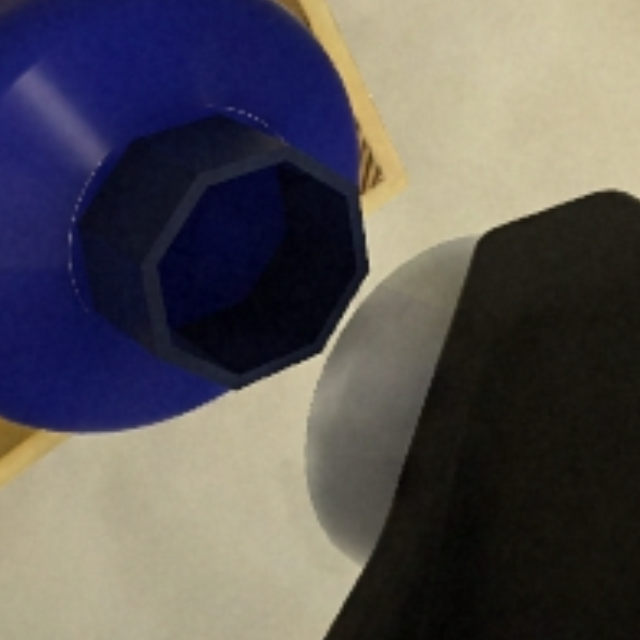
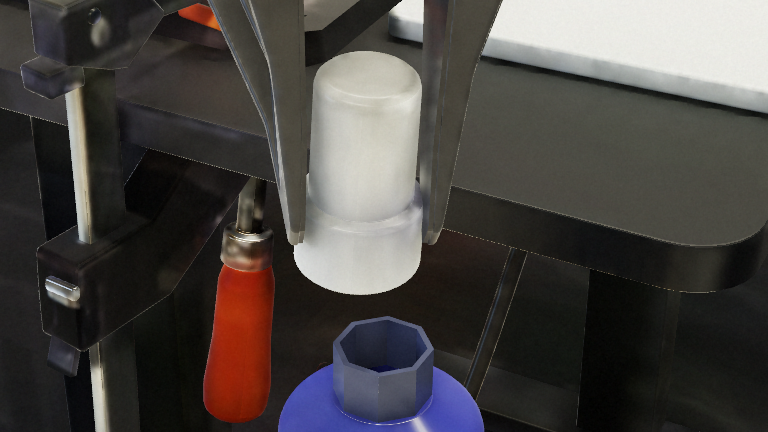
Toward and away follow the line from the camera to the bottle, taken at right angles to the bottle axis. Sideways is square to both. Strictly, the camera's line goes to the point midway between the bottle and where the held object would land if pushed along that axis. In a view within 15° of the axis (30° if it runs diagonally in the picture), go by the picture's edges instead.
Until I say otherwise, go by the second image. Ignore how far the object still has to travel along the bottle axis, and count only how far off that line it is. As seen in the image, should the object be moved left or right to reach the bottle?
Right

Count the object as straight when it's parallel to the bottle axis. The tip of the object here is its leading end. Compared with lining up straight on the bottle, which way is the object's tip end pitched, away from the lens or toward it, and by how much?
Away from the lens, 3.7°

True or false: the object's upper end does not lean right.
false
